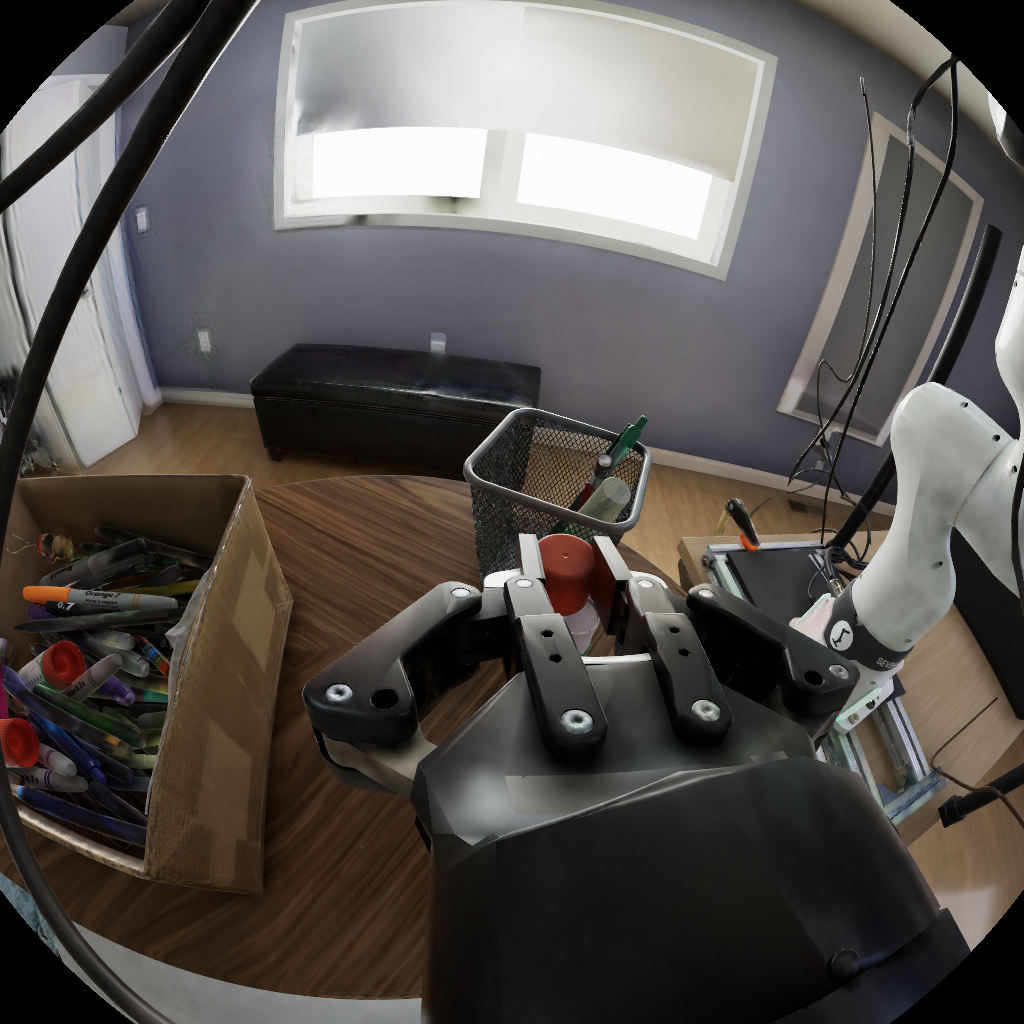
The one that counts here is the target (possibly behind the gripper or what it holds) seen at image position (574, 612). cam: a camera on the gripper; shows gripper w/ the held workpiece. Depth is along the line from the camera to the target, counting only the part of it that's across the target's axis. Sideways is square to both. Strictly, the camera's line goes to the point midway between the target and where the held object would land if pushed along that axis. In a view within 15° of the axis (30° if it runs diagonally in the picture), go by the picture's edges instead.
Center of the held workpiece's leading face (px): (557, 591)
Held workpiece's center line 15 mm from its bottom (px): (562, 566)
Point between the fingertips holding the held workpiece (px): (561, 558)
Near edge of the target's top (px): (567, 632)
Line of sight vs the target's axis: 38.6 deg
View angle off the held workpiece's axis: 41.0 deg
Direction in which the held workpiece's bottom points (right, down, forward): [-0.07, 0.77, 0.64]
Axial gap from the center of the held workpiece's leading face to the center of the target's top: 12.2 mm
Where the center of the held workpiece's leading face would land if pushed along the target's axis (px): (551, 608)
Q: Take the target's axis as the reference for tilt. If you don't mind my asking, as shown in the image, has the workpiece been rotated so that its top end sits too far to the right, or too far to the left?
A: Its top end sits 4.0° too far to the left.
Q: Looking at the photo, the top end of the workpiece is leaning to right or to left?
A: left
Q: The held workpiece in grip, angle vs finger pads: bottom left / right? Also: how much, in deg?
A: 0.7 deg left
